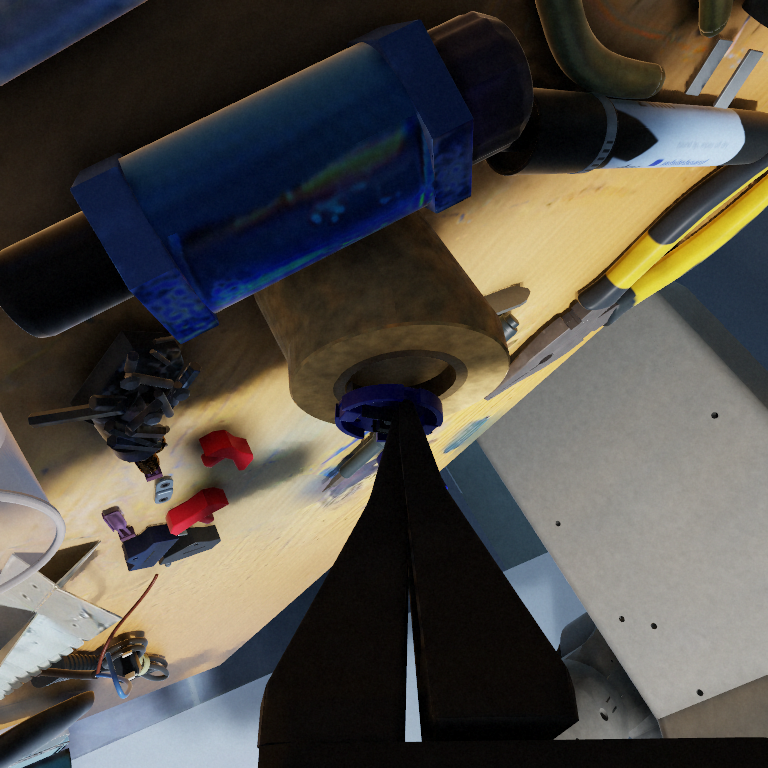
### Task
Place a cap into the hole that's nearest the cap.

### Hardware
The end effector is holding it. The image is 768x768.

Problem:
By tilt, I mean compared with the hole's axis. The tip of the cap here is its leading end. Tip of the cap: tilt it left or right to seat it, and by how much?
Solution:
Left by 6°

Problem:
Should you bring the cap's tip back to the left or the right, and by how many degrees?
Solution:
The left, 6°

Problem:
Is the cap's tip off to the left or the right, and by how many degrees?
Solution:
The right, 6°

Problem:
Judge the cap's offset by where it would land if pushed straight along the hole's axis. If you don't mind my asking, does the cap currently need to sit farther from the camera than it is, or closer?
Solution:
farther

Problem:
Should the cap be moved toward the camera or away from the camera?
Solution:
away from the camera

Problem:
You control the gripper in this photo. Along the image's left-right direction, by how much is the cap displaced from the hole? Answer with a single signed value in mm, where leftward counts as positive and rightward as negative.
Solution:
+3.4 mm

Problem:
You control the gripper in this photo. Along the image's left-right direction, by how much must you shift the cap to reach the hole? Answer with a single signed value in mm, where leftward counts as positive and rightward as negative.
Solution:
-3.4 mm
